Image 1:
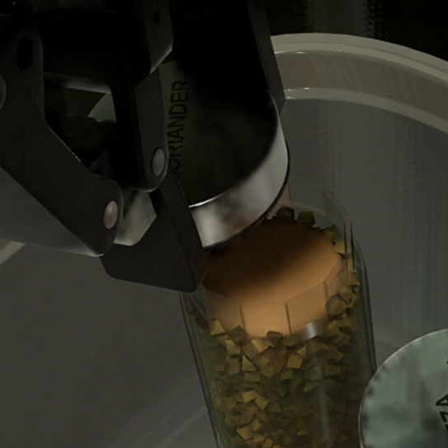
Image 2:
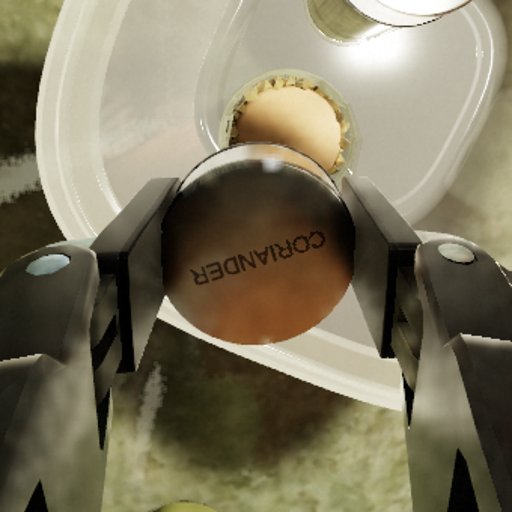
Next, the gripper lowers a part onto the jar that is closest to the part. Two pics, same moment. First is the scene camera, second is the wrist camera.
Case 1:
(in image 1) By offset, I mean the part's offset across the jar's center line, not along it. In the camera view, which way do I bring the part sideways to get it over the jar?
To the right
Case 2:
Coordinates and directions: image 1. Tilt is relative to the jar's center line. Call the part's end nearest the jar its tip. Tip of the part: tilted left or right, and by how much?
Right by 3°
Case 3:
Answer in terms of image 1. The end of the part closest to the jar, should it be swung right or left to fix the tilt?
It should be swung left.
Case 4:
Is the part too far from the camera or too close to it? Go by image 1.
Too far from the camera, by 17.5 mm.
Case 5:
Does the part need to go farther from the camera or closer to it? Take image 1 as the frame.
Closer to the camera, by 17.5 mm.
